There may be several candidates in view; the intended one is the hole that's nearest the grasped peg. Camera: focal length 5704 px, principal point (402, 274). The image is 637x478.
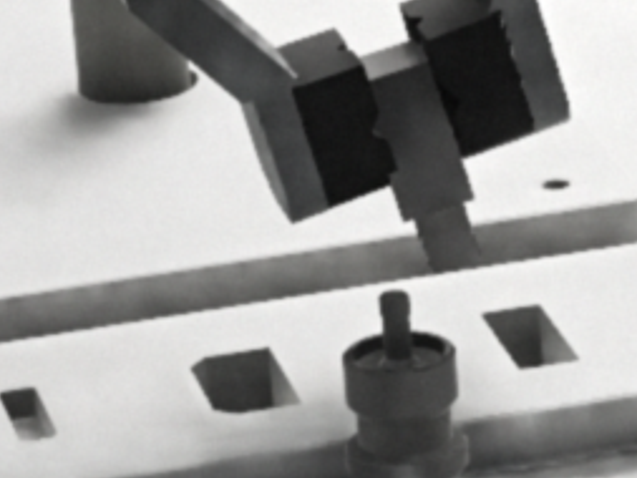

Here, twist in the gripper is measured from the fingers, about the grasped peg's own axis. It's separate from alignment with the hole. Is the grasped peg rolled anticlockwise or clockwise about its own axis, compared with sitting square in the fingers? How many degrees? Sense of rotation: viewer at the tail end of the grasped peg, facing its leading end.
5.9° clockwise
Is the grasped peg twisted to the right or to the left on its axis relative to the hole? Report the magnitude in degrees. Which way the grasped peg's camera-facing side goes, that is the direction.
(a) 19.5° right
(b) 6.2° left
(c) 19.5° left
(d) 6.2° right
b
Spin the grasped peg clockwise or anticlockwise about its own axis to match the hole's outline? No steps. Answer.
anticlockwise
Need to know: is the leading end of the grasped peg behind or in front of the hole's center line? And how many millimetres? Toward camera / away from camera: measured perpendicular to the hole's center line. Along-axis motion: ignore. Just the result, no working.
1.8 mm in front
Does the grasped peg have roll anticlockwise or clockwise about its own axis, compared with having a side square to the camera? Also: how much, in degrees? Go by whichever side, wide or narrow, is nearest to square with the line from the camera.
0.9° anticlockwise
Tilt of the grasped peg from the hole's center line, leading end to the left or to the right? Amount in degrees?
12.3° right
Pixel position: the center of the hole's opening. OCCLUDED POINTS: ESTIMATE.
(529, 335)
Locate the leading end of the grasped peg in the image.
(448, 243)
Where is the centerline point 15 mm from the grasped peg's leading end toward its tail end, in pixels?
(414, 136)
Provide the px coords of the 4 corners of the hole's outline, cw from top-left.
(479, 312), (539, 303), (580, 359), (519, 369)
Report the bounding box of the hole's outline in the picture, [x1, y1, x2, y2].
[479, 303, 580, 369]
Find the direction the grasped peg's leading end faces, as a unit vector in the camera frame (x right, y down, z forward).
[0.29, 0.88, 0.37]
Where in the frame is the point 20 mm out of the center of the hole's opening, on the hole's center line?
(518, 188)
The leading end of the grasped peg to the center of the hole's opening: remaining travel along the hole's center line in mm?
14.1 mm
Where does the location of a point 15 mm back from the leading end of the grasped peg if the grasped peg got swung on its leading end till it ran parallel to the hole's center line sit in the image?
(439, 131)
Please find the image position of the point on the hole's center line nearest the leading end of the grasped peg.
(521, 232)
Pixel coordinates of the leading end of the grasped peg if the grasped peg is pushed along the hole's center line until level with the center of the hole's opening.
(456, 346)
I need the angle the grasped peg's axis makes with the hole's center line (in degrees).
12.3
